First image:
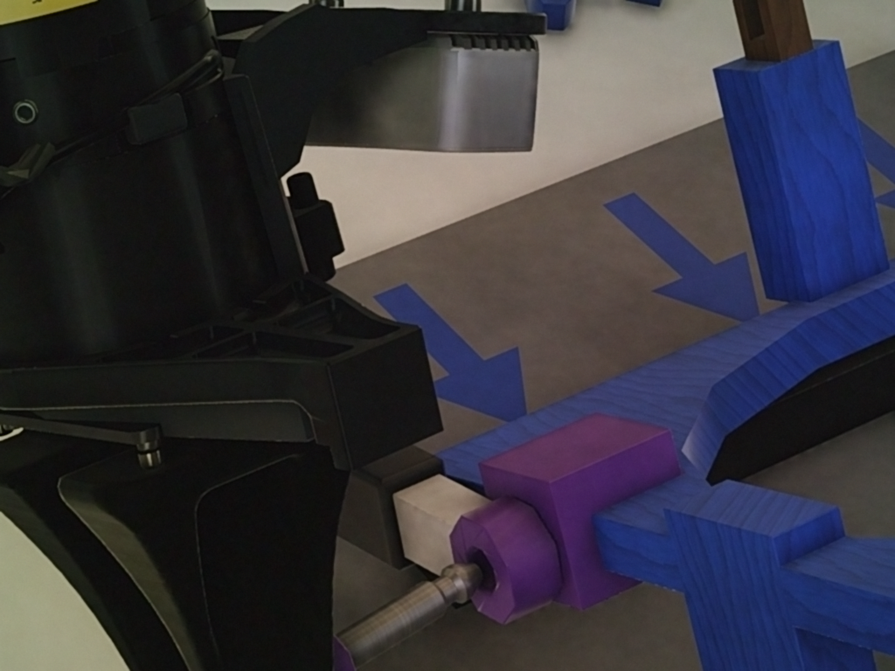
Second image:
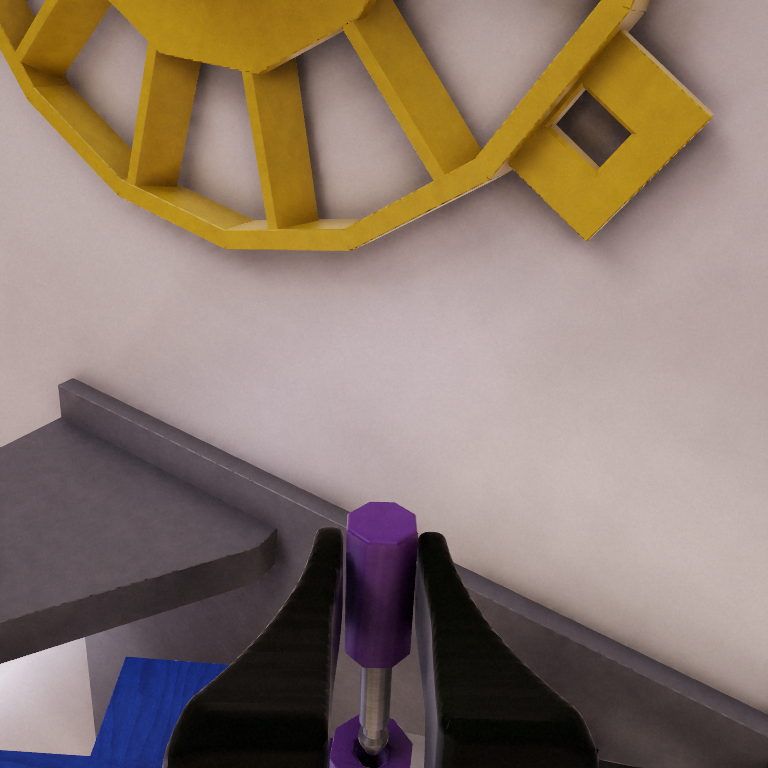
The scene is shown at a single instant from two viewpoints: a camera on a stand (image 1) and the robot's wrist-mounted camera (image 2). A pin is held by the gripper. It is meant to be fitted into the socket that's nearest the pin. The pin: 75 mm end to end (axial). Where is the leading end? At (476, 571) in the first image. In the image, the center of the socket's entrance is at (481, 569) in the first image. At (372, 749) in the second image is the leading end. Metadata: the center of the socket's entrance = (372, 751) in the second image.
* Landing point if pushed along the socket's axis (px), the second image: (372, 751)
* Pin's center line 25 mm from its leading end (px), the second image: (375, 682)
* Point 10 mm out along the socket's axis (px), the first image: (440, 589)
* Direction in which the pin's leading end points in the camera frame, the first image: [0.75, -0.42, 0.50]
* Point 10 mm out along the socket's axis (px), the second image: (376, 727)
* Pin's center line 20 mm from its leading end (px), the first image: (401, 617)
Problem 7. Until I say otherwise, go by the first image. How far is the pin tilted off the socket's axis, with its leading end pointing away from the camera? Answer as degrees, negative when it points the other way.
3.5
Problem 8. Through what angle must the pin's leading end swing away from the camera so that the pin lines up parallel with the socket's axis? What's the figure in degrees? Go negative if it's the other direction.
-3.5
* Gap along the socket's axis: 1 mm
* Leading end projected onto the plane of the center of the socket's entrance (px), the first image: (481, 569)
